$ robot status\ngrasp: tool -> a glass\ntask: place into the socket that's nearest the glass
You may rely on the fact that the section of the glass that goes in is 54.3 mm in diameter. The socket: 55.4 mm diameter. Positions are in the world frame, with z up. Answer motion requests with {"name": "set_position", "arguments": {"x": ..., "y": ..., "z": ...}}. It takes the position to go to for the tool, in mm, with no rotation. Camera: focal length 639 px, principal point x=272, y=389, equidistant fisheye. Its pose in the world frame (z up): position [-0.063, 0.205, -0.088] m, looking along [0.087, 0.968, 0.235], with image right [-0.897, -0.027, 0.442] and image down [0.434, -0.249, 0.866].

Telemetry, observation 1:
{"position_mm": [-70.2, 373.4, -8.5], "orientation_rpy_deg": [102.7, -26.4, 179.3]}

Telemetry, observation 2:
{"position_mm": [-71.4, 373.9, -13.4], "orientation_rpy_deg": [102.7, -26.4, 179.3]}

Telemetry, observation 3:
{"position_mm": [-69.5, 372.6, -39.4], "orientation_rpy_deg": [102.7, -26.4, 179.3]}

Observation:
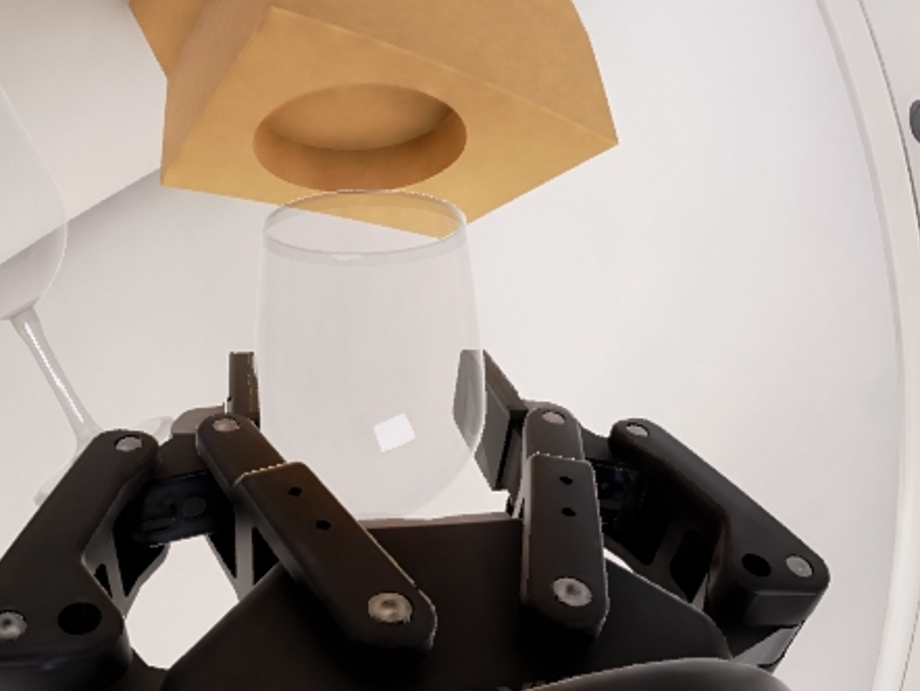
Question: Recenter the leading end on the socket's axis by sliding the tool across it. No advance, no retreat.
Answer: {"name": "set_position", "arguments": {"x": -69.9, "y": 367.3, "z": -41.8}}

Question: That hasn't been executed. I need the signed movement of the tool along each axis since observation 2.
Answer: [1.9, -1.3, -26.0]

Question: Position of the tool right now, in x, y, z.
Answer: [-69.5, 372.6, -39.4]
